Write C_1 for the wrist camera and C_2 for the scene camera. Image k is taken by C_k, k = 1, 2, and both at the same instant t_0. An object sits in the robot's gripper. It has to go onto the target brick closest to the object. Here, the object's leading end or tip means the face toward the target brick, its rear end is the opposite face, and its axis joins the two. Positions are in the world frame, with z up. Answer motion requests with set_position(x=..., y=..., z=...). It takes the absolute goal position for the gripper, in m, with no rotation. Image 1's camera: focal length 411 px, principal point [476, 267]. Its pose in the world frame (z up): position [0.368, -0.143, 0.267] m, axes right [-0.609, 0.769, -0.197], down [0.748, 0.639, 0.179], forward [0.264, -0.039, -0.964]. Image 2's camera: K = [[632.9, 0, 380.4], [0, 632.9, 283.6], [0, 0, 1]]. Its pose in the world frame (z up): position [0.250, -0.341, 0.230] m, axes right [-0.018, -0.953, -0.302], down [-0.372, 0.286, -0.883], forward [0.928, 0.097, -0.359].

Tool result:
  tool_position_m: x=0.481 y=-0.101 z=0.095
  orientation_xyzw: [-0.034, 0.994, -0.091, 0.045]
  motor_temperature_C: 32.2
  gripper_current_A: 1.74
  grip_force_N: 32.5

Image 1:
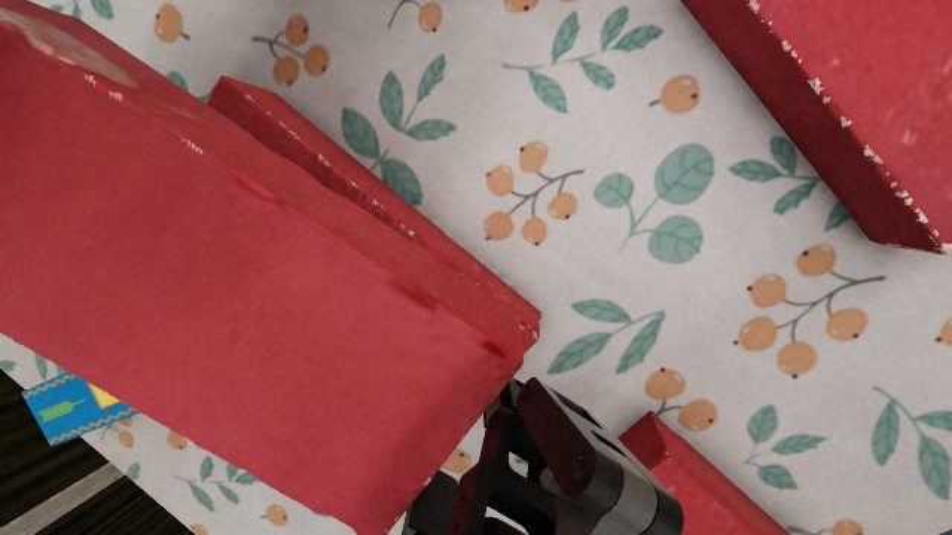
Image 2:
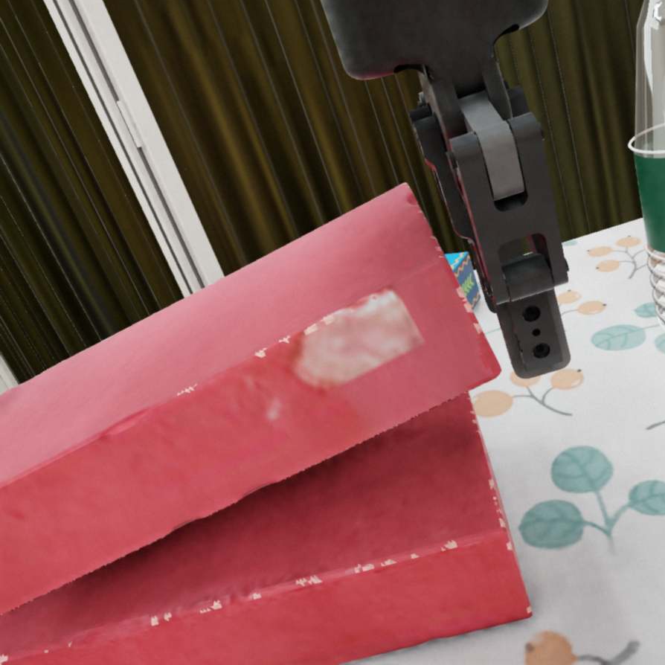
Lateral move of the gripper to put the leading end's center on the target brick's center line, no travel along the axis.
set_position(x=0.485, y=-0.087, z=0.095)
